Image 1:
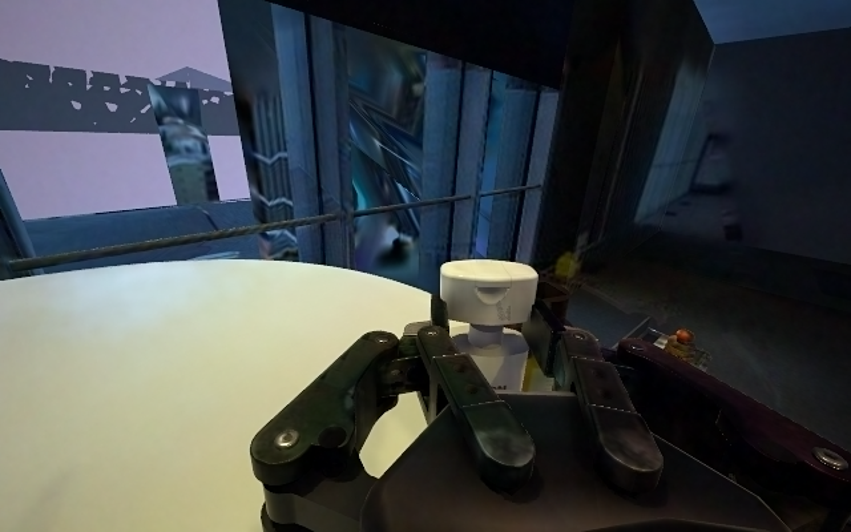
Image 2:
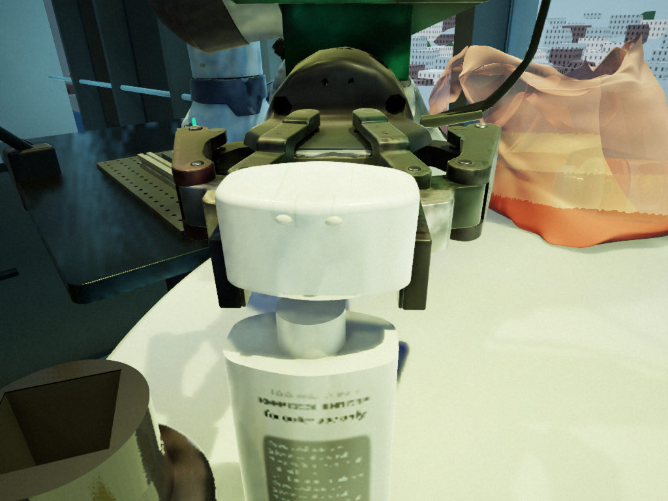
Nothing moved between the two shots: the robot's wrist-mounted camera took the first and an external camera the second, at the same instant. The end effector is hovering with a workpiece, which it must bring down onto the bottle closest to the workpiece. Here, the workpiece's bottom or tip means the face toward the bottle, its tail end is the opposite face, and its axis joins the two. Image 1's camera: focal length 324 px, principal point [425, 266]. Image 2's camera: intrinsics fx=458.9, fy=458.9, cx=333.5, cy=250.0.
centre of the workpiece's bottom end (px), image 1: [484, 311]
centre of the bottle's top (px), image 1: [486, 322]
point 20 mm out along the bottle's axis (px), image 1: [490, 288]
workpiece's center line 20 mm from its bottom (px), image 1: [487, 274]
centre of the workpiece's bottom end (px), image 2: [319, 267]
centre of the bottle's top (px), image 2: [310, 304]
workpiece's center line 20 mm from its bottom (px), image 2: [317, 193]
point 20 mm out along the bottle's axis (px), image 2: [307, 233]
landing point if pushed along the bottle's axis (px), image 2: [320, 297]
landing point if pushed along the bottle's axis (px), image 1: [483, 326]

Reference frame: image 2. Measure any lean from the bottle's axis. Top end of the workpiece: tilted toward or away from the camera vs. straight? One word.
toward

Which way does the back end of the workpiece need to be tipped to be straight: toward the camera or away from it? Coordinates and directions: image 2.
The back end needs to be tipped away from the camera.

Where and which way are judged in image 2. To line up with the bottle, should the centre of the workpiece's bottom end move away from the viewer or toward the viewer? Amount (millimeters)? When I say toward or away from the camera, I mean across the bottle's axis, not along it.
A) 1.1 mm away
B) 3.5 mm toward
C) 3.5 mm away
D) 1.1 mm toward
B

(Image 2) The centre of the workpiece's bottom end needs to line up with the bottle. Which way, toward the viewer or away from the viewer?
toward
